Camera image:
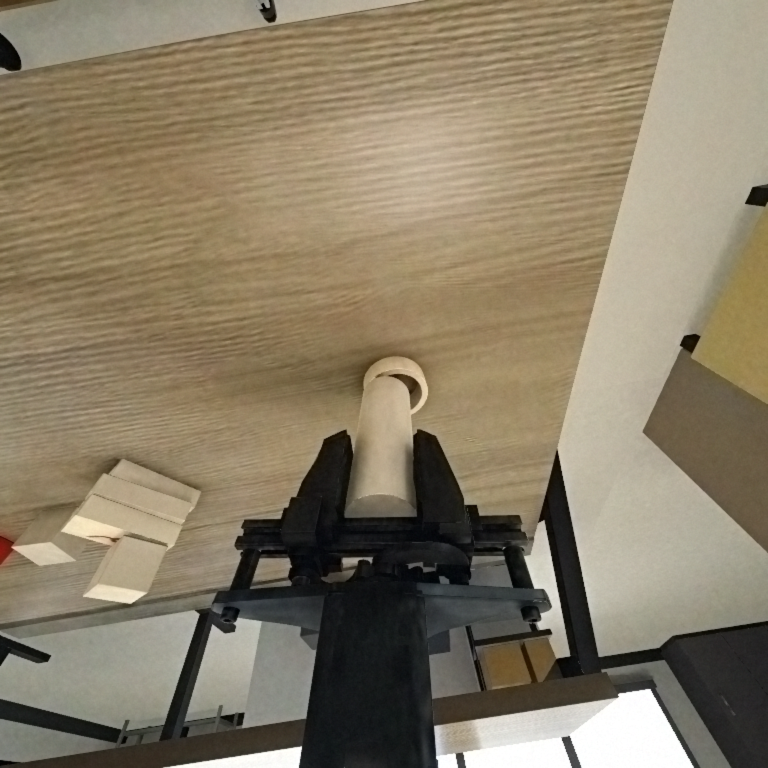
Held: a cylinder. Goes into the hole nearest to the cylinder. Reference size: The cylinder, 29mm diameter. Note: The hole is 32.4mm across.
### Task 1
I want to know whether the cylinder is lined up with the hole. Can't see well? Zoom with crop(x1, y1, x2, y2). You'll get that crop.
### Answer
crop(270, 340, 520, 590)
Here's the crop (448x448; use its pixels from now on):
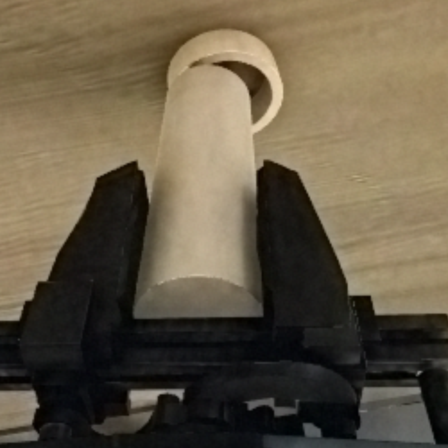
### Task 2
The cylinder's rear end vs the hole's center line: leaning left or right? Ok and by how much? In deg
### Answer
Left, 6°
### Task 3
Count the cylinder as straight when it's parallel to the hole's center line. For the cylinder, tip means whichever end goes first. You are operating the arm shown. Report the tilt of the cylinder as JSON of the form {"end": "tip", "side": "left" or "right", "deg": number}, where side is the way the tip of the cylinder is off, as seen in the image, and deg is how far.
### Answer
{"end": "tip", "side": "right", "deg": 6}
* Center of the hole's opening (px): (226, 99)
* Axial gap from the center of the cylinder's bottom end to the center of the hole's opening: 3 mm
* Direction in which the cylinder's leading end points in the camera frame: [0.03, -0.49, 0.87]
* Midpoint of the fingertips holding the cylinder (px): (201, 191)
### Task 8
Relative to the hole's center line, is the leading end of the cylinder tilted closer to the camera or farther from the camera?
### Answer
Farther
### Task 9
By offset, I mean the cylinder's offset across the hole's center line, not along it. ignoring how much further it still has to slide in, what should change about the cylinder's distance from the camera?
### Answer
make it farther
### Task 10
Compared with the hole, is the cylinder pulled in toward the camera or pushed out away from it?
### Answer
Pulled in
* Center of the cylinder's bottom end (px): (208, 101)
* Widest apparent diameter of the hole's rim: 92 px
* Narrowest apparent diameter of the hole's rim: 72 px
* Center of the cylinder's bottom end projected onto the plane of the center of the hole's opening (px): (207, 96)
